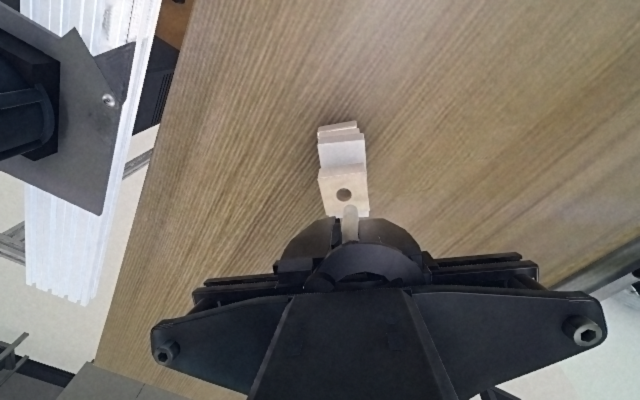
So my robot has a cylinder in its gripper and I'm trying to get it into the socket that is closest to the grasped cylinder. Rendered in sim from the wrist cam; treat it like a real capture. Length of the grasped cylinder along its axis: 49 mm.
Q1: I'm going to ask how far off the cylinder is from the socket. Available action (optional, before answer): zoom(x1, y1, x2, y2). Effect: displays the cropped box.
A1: zoom(300, 180, 400, 280)
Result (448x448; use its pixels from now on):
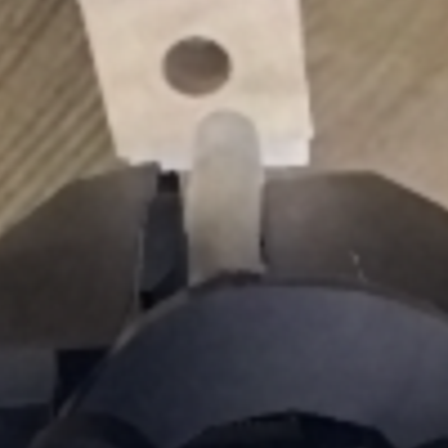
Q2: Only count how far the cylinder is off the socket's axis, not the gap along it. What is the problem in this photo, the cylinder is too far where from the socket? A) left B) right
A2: B
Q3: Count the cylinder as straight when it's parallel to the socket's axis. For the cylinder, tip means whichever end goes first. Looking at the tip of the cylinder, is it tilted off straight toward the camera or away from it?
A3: Away
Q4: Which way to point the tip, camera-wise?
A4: Toward the camera.
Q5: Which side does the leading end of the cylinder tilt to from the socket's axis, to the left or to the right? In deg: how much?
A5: 0°
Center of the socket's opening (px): (196, 68)
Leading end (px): (225, 141)
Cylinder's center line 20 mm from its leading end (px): (227, 196)
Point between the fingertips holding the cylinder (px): (234, 275)
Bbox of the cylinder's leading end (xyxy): [191, 109, 259, 172]
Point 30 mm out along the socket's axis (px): (194, 192)
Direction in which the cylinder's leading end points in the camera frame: [0.10, -0.27, 0.96]
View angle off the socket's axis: 30°
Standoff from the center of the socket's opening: 18.5 mm
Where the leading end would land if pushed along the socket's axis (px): (223, 69)
